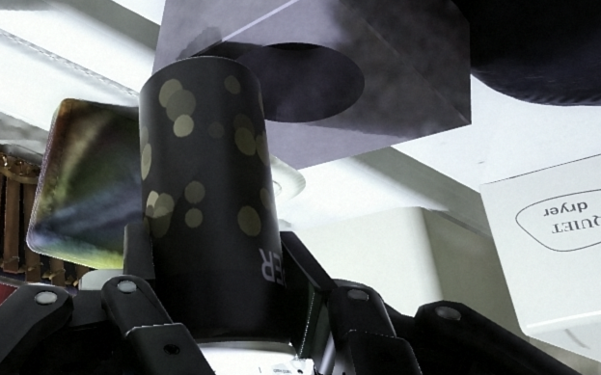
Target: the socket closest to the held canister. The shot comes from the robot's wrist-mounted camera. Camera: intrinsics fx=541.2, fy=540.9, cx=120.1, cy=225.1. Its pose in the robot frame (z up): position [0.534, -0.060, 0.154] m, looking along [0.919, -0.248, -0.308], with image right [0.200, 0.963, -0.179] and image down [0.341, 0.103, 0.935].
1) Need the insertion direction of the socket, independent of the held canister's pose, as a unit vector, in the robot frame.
[0.00, 0.00, -1.00]
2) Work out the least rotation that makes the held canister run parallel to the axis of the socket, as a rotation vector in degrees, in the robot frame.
[13, 0, 0]
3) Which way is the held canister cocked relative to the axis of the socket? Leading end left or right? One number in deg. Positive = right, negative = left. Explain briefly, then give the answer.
Leading end at (197, 91)
50 mm back along its center line: (212, 229)
If it were straight, that would be at (176, 229)
The difference has a component of 35.8 px right
At about 3.26 px/mm, that's 35.8 / 3.26 = 11.0 mm
Its tail end leans asin(11.0 / 50) = 13° that way, so its leading end points left
So: -13
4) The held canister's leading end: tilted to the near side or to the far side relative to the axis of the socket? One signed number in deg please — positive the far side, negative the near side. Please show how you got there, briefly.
If it were straight, the held canister would be seen about 57° from end-on
It's seen about 56° from end-on
Its tail end leans 57 - 56 = 1° to the near side, so its leading end points to the far side
So: 1
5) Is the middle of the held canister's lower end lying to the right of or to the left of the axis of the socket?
Left
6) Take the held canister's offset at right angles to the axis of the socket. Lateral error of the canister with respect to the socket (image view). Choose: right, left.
Left
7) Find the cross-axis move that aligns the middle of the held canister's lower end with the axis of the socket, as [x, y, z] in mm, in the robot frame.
[3.8, 30.3, 0.0]
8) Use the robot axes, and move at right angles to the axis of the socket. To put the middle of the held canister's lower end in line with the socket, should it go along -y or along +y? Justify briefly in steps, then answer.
Move right ≈ 30.4 mm, along [0.06, 1.00, 0.00]
Move to the far side ≈ 2.0 mm, along [1.00, -0.06, 0.00]
y: 30.4 × 1.0 + 2.0 × -0.06 = 30.3 mm
So: +y
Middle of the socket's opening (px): (290, 87)
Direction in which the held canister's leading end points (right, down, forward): [-0.04, -0.93, 0.35]
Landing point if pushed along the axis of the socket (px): (200, 77)
